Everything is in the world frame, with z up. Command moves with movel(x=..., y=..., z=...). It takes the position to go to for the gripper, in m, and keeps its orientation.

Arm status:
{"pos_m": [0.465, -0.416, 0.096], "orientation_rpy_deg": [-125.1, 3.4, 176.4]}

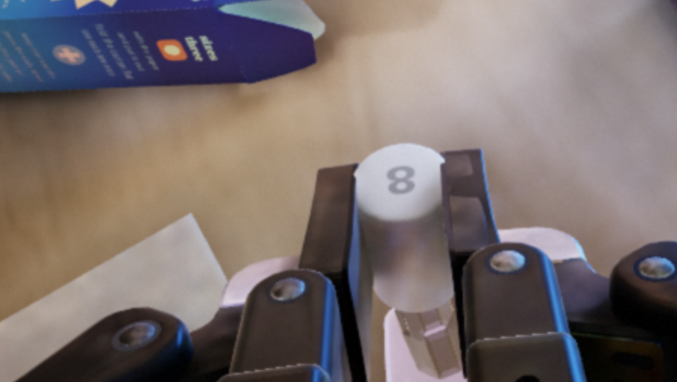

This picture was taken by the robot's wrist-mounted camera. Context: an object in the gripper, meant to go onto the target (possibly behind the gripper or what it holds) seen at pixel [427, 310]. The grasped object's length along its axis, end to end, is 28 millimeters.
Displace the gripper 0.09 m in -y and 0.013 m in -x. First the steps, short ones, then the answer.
Now at [0.465, -0.416, 0.096]
Move by [-0.013, -0.090, 0.000]
x: 0.465 - 0.013 = 0.452
y: -0.416 - 0.090 = -0.506
z: 0.096 + 0.000 = 0.096
Answer: movel(x=0.452, y=-0.506, z=0.096)
